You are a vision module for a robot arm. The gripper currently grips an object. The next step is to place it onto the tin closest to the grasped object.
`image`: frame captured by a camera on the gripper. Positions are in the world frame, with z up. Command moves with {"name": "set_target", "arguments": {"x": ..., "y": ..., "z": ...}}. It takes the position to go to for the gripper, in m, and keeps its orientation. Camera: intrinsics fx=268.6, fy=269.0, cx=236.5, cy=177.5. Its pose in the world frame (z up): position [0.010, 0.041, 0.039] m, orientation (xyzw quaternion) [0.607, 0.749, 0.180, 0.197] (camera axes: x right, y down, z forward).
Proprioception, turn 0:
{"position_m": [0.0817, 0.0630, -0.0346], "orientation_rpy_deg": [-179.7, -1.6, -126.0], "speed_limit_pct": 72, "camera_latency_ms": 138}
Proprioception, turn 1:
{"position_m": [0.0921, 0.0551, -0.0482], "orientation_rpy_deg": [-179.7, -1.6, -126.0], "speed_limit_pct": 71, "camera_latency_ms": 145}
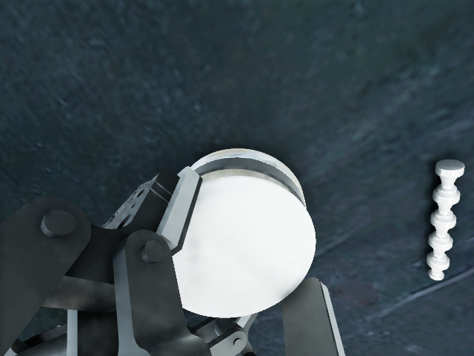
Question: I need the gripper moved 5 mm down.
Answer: {"name": "set_target", "arguments": {"x": 0.0921, "y": 0.0551, "z": -0.0532}}

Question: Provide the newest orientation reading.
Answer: [-179.7, -1.6, -126.0]
